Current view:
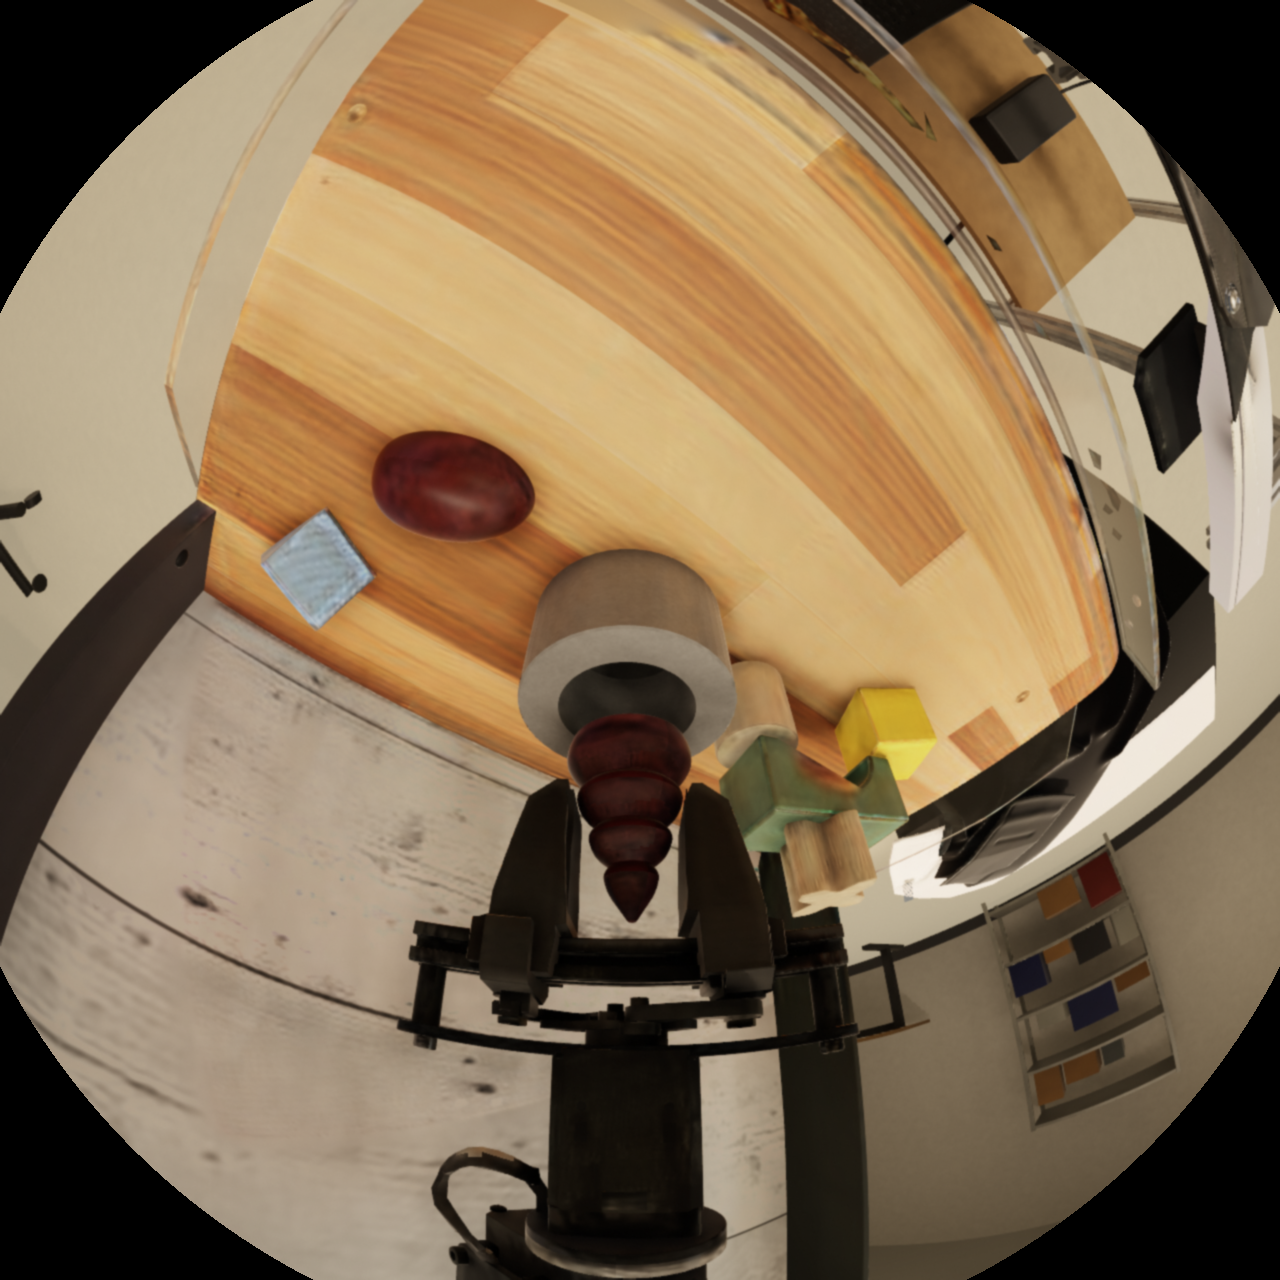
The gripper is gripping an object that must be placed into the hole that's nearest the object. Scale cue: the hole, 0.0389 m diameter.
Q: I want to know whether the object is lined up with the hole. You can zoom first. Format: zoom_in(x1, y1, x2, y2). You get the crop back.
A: zoom_in(420, 580, 860, 1020)
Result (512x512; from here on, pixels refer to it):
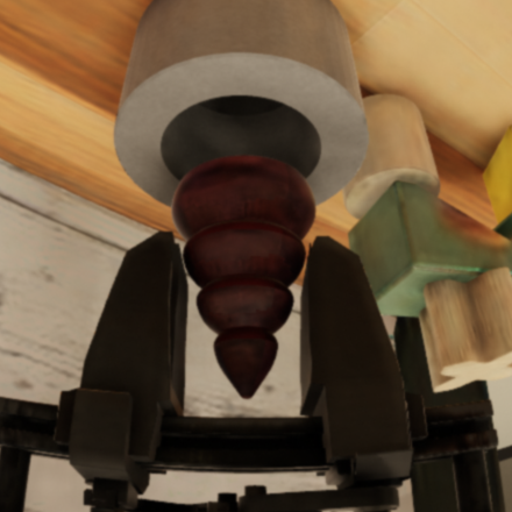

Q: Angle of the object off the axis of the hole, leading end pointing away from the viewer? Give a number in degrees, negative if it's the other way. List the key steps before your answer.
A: If it were straight, the object would be seen about 53° from end-on
It's seen about 57° from end-on
Its tail end leans 57 - 53 = 4° away from the viewer, so its leading end points toward the viewer
Final answer: -4

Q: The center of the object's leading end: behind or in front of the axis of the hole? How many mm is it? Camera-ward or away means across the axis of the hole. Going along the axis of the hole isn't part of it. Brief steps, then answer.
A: Leading end at (243, 186), hole at (240, 153)
Gap along the axis ≈ 4.6 mm
Pushed straight in, it lands at (243, 171)
Its miss has a component of 18.6 px away from the viewer
Scale that way ≈ 2.56 px/mm
Offset = 18.6 / 2.56 = 7.3 mm
Final answer: behind, 7.3 mm

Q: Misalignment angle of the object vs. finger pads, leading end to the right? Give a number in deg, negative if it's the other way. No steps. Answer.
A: -1

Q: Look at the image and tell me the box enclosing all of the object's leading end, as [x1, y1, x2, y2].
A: [181, 149, 304, 217]

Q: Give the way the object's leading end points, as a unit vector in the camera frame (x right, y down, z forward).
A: [-0.02, -0.71, 0.70]

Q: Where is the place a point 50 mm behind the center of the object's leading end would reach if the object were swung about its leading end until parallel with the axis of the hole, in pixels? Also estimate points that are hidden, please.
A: (243, 382)
